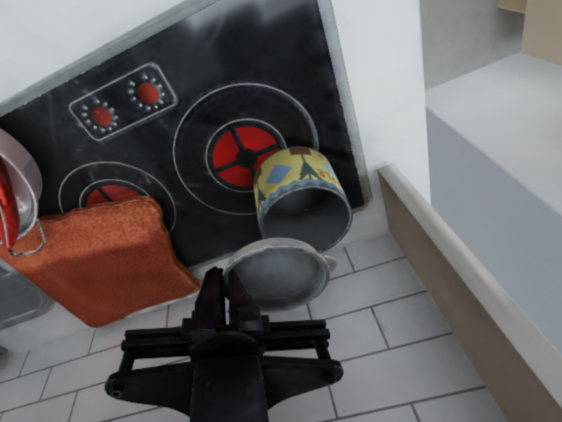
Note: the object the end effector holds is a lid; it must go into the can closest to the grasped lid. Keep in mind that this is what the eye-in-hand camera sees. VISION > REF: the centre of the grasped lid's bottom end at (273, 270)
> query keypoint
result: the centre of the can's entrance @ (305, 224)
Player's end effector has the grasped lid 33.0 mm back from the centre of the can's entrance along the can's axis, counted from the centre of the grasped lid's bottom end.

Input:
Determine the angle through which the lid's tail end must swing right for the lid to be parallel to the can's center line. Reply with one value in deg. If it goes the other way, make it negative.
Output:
1
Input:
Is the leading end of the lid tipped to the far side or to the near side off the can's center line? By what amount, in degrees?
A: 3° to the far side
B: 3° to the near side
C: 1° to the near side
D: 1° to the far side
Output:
B
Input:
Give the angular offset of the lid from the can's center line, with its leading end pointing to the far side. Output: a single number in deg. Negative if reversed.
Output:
-3
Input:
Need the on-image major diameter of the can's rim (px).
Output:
88
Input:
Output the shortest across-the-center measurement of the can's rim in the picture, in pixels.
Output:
64
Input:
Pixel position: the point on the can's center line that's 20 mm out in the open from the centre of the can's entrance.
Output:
(312, 245)
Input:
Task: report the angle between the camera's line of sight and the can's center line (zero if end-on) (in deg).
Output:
43
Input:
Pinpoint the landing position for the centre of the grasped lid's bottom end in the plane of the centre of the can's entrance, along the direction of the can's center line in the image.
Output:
(267, 234)
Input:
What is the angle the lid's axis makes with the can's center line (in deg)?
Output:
3
